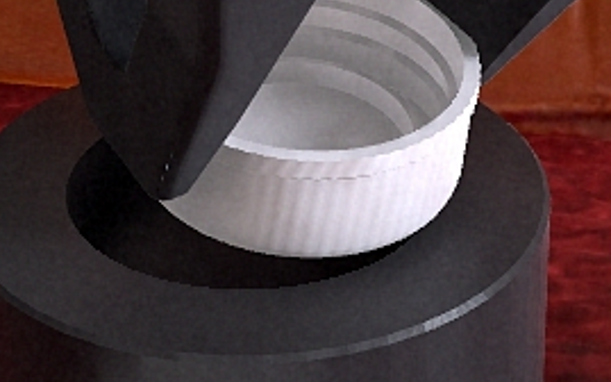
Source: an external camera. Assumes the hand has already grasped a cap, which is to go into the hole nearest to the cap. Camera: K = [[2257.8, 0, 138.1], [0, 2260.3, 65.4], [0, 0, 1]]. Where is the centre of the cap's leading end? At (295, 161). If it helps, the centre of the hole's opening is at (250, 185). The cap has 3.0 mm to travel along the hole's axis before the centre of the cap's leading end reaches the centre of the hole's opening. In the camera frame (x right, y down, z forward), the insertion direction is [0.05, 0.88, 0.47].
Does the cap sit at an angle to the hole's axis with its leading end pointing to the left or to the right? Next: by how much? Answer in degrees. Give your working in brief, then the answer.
Leading end at (295, 161)
10 mm back along its center line: (302, 82)
If it were straight, that would be at (294, 75)
The difference has a component of 8.2 px to the right
At about 9.94 px/mm, that's 8.2 / 9.94 = 0.8 mm
Its rear end leans asin(0.8 / 10) = 5° that way, so its leading end points to the left
So: left, 5°
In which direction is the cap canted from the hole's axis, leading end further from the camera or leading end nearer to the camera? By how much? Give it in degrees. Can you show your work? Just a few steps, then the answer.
If it were straight, the cap would be seen about 59° from end-on
It's seen about 52° from end-on
Its rear end leans 59 - 52 = 7° nearer to the camera, so its leading end points further from the camera
So: further, 7°
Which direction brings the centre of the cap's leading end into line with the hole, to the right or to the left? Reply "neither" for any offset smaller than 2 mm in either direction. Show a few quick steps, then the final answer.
Leading end at (295, 161), hole at (250, 185)
Gap along the axis ≈ 3.0 mm
Pushed straight in, it lands at (296, 185)
Its miss has a component of 46.0 px to the right
Scale that way ≈ 9.64 px/mm
Offset = 46.0 / 9.64 = 4.8 mm
So: left
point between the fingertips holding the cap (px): (285, 105)
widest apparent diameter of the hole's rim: 371 px
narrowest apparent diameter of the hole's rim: 193 px
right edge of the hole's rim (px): (436, 180)
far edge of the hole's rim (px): (249, 95)
